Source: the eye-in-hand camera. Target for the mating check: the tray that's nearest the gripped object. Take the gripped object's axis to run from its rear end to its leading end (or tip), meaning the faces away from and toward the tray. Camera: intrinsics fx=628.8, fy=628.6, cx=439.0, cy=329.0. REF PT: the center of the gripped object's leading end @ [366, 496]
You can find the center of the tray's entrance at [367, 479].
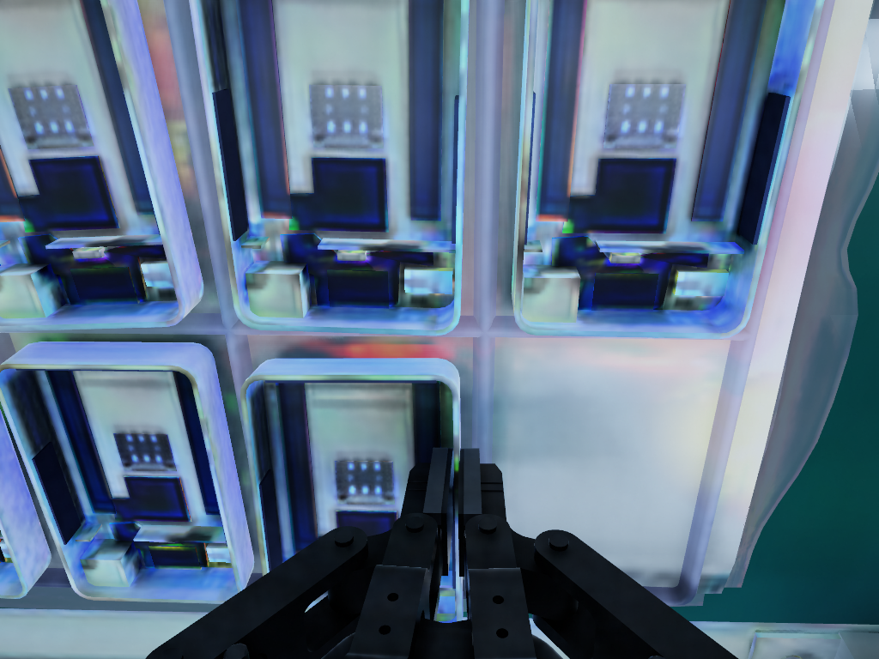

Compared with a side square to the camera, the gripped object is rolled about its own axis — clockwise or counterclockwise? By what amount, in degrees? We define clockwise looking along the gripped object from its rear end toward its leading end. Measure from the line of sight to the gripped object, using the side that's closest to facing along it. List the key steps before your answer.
Across its leading end, its midline runs from [275, 495] to [459, 497]
Square to the camera, that would run from [277, 470] to [455, 522]
So it's rolled about 18° counterclockwise
So: counterclockwise, 18°
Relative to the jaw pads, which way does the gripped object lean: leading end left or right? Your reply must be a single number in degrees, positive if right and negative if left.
0
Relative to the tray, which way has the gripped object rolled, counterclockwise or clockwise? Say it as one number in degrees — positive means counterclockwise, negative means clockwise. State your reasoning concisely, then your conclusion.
Across its leading end, its midline runs from [275, 495] to [459, 497]
Matched to the tray, that would run from [275, 493] to [459, 498]
So it's rolled about 1° counterclockwise
So: +1
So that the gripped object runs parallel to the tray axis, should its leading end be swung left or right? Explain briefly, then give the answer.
Leading end at [366, 496]
10 mm back along its center line: [361, 512]
If it were straight, that would be at [362, 516]
The difference has a component of 1.2 px left
At about 2.92 px/mm, that's 1.2 / 2.92 = 0.4 mm
Its rear end leans asin(0.4 / 10) = 2° that way, so its leading end points right
So: left
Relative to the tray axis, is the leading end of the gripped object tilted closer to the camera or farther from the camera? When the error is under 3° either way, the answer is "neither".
farther
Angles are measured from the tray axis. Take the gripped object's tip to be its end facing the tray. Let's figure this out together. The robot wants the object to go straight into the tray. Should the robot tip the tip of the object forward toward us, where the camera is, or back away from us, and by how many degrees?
Forward toward us, 9 degrees.
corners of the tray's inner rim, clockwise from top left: [233, 334], [480, 336], [476, 596], [278, 590]
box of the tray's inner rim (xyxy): [233, 334, 480, 596]
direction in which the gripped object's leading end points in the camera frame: [0.06, -0.29, 0.95]
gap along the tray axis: 8.6 mm
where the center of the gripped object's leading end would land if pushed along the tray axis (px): [370, 480]
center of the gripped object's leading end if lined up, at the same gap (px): [363, 494]
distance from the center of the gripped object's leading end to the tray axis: 1.2 mm
